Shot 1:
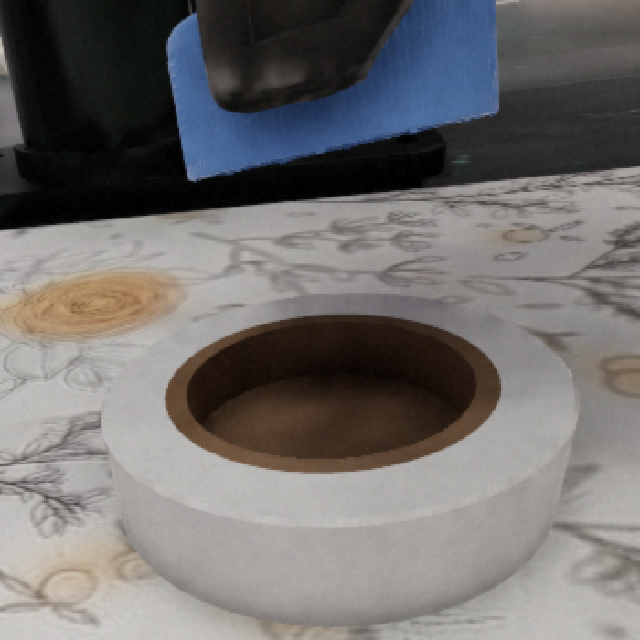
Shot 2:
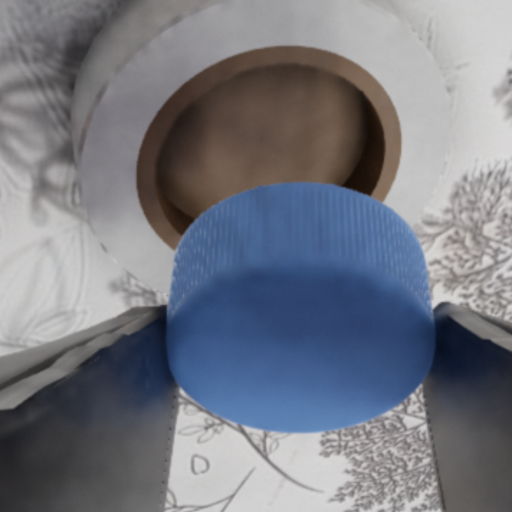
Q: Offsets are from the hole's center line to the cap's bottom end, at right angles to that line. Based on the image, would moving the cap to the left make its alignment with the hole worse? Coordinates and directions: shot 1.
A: No
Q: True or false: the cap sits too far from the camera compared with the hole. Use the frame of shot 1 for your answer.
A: True
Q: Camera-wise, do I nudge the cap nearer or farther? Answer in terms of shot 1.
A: nearer
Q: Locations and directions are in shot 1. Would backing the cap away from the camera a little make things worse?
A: Yes
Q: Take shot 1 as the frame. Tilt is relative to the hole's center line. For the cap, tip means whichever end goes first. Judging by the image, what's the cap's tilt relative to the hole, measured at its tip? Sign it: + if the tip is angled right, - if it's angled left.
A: 7°
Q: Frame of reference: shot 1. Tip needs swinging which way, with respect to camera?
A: Away from the camera.
